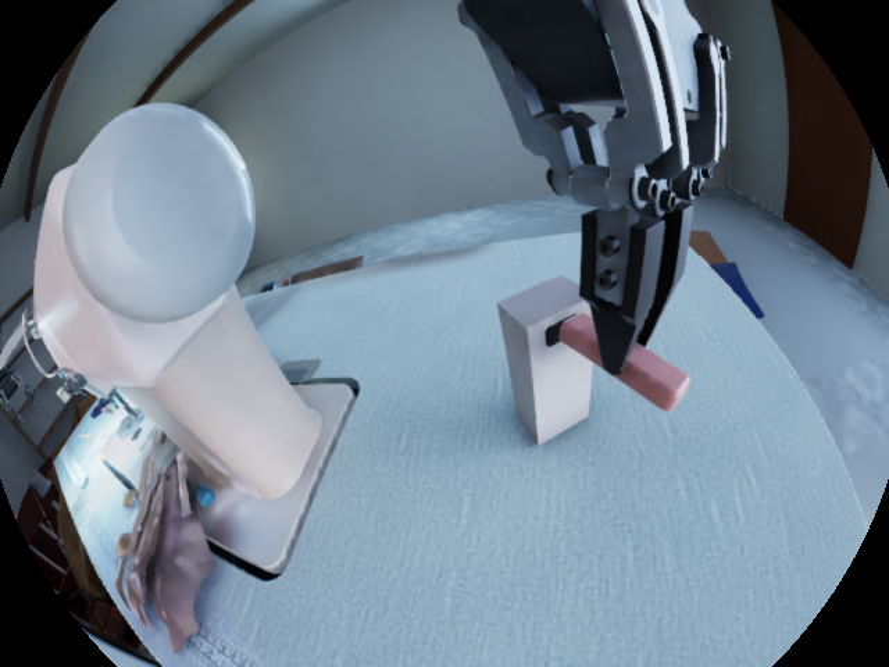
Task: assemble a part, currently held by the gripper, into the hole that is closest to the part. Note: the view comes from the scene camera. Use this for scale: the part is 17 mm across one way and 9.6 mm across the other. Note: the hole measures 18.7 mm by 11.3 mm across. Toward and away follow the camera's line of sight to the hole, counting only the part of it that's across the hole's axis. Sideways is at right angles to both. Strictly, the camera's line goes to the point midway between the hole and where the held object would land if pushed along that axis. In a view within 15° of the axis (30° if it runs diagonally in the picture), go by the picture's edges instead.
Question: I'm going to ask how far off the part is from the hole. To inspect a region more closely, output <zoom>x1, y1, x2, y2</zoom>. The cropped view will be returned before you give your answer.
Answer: <zoom>510, 270, 690, 450</zoom>
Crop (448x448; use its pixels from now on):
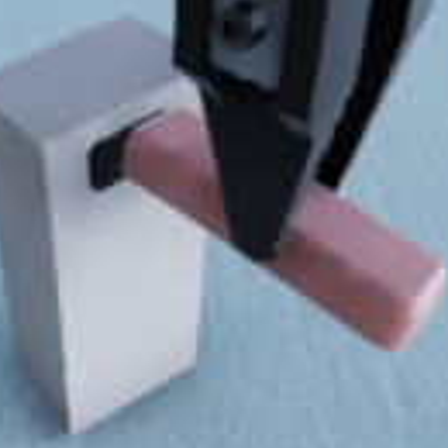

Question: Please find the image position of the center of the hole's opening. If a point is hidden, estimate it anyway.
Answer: (130, 150)

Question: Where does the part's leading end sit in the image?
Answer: (147, 136)

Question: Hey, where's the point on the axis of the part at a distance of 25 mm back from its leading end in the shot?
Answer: (261, 205)

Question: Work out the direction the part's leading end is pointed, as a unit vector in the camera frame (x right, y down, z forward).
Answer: [-0.52, -0.46, 0.72]

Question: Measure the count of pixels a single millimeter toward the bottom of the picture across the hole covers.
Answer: 5.6

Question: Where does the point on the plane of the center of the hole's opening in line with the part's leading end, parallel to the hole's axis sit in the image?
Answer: (142, 132)

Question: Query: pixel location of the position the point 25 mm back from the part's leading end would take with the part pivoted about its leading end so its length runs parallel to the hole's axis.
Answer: (243, 211)

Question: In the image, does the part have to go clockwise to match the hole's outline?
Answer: No.

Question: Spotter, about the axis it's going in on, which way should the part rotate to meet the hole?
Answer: Counterclockwise

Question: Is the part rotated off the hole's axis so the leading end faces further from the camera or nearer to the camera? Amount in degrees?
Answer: 10.3° nearer

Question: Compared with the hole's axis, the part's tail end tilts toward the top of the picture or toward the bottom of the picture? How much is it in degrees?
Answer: 6.1° up

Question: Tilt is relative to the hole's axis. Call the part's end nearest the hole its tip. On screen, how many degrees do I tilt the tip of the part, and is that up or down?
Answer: 6.1°, up

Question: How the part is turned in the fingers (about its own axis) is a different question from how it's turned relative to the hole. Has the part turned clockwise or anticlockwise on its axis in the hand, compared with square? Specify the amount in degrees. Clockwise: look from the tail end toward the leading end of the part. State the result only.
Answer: 7.0° clockwise
